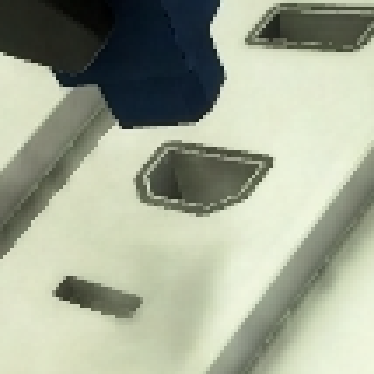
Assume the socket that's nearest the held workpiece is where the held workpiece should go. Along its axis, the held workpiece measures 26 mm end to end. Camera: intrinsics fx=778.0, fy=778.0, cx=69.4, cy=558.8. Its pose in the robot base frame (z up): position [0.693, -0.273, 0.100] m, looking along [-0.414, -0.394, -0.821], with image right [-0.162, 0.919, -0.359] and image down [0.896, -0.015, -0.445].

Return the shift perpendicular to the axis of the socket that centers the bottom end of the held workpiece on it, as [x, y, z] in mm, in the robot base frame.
[-2.7, 0.6, 0.0]
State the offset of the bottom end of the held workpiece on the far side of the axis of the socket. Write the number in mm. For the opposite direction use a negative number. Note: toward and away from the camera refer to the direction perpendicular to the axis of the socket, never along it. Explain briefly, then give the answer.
Bottom at (166, 104), socket at (195, 178)
Gap along the axis ≈ 15.3 mm
Pushed straight in, it lands at (190, 190)
Its miss has a component of 9.6 px toward the camera
Scale that way ≈ 3.88 px/mm
Offset = 9.6 / 3.88 = 2.5 mm
Final answer: -2.5
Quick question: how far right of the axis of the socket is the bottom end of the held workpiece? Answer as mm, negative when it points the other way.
-1.3
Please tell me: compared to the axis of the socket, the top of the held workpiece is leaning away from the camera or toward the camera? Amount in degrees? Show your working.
If it were straight, the held workpiece would be seen about 59° from end-on
It's seen about 53° from end-on
Its top leans 59 - 53 = 6° toward the camera, so its bottom points away from the camera
Final answer: Toward, 6°
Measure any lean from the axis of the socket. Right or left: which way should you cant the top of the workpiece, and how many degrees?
Right, 8 degrees
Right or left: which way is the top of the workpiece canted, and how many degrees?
Left, 8 degrees
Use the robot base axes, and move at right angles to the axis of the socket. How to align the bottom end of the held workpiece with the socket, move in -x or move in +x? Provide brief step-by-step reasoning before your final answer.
Move right ≈ 1.3 mm, along [-0.27, 0.96, 0.00]
Move away from the camera ≈ 2.5 mm, along [-0.96, -0.27, 0.00]
x: 1.3 × -0.27 + 2.5 × -0.96 = -2.8 mm
Final answer: -x
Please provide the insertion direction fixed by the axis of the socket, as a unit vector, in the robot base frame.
[0.00, 0.00, -1.00]
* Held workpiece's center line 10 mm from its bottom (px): (139, 46)
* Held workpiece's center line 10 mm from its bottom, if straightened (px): (147, 37)
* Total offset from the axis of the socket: 2.8 mm
